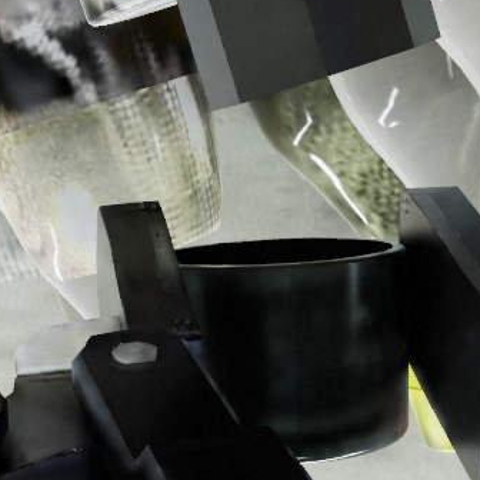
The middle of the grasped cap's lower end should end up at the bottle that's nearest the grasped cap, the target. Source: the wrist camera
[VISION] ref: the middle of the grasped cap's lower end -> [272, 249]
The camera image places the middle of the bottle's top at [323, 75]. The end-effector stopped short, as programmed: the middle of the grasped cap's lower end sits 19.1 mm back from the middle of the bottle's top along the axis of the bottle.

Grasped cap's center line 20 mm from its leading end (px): [279, 402]
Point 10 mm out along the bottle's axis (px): [346, 154]
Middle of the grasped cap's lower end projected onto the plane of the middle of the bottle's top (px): [228, 105]

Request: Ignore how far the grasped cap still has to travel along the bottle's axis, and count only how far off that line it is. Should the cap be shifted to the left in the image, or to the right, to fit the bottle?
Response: It should be shifted to the right.

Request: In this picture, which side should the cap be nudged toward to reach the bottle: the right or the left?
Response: It should be nudged toward the right.

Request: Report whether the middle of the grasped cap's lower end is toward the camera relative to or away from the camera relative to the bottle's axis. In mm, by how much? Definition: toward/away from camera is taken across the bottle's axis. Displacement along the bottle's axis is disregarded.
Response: Hard to tell from this view: probably between 9.0 mm toward and 8.0 mm away. I'd look again from closer, or from another side.
